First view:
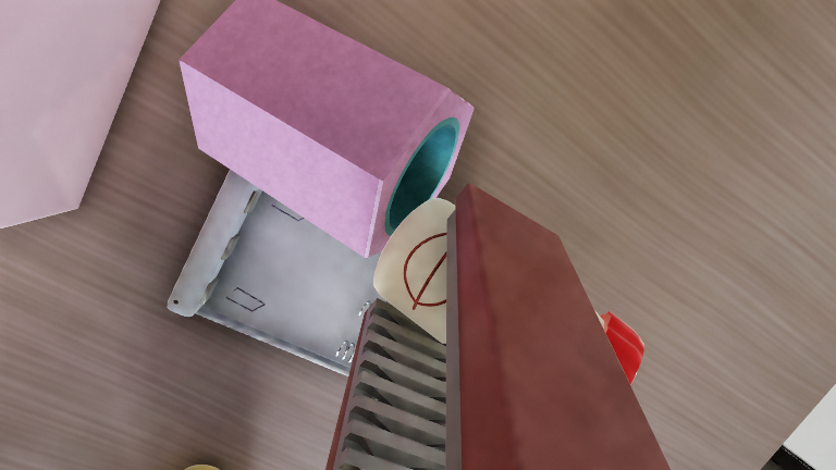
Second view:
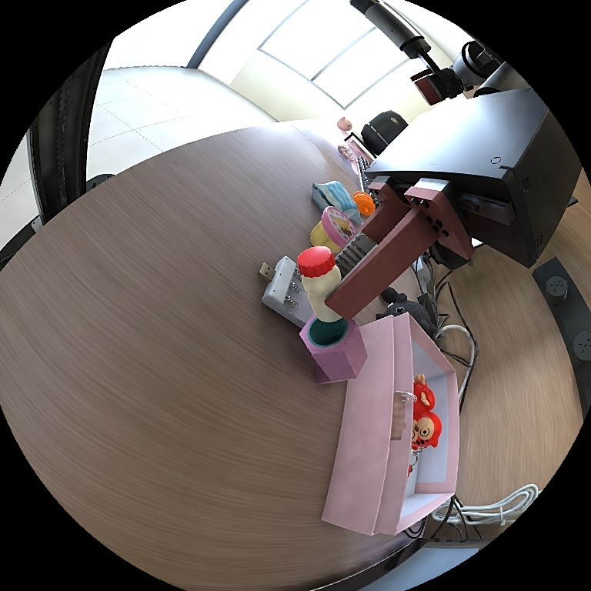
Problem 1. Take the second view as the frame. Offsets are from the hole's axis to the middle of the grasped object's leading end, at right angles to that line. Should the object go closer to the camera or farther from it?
Closer
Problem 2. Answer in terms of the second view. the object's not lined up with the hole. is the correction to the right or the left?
to the left
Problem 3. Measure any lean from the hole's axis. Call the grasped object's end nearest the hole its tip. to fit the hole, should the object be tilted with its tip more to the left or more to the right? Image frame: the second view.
right
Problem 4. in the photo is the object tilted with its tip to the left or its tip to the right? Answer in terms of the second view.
left
